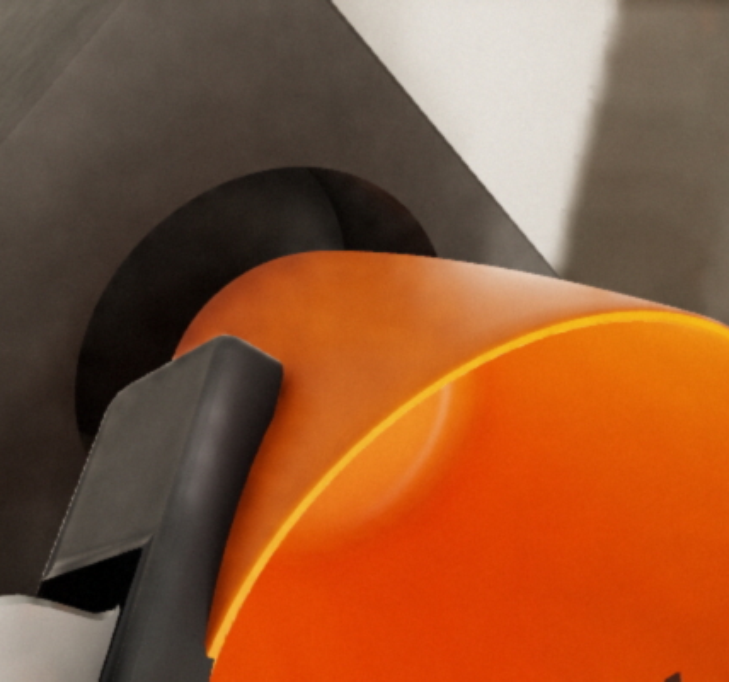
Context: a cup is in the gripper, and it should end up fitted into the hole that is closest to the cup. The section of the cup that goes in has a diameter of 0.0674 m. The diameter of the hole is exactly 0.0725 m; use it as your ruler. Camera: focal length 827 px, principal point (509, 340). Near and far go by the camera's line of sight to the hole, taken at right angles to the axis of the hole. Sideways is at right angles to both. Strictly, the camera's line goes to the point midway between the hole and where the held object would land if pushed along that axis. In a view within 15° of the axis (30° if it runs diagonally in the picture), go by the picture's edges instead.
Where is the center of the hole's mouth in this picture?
(290, 365)
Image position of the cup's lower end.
(313, 386)
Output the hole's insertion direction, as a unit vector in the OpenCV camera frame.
[-0.67, -0.36, 0.65]
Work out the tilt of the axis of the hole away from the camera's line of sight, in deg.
38°
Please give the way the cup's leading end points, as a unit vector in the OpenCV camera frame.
[-0.52, -0.33, 0.79]
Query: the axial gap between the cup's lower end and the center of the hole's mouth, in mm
5.1 mm
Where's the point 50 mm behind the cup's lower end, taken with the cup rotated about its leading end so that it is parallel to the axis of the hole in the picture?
(494, 525)
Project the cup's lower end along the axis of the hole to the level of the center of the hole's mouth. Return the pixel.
(298, 375)
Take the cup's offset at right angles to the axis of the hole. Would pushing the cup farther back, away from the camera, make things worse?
Yes
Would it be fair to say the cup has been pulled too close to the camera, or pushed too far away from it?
pushed
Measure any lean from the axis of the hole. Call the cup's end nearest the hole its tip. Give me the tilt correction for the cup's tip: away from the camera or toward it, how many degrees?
Toward the camera, 10°
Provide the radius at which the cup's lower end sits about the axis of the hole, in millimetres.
3.1 mm
